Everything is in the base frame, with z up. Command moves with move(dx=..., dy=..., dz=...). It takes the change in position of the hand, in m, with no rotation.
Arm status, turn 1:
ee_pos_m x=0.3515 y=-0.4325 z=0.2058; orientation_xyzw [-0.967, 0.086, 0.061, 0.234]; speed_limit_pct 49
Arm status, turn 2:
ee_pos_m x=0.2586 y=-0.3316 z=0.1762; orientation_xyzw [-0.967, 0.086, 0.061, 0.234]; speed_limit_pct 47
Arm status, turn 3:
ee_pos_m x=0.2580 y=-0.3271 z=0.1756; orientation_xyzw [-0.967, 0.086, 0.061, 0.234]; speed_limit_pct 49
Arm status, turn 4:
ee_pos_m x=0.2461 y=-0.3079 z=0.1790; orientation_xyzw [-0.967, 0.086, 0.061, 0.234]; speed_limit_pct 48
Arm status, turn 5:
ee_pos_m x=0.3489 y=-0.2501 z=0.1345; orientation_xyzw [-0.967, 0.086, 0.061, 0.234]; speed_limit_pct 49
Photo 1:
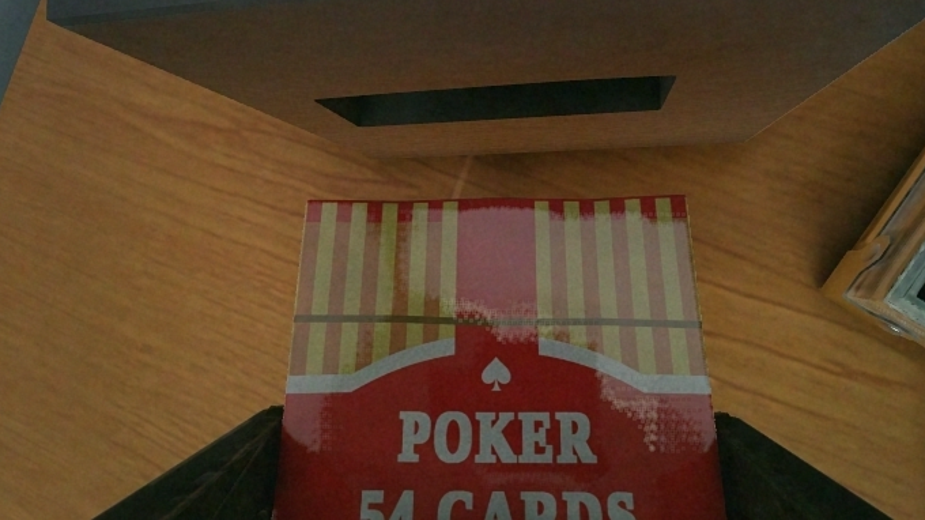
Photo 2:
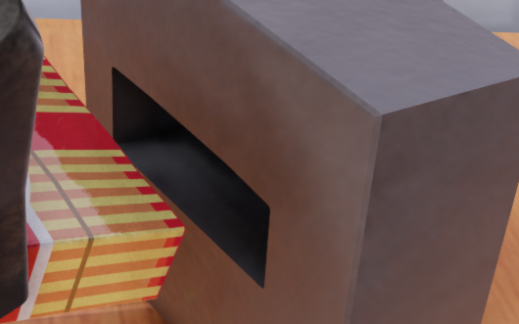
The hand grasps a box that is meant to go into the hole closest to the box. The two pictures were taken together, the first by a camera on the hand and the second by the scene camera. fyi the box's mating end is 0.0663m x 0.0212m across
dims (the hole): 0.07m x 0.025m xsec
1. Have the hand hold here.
move(dx=0.0000, dy=0.0000, dz=0.0000)
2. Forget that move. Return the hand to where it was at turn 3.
move(dx=-0.0909, dy=-0.0770, dz=0.0411)
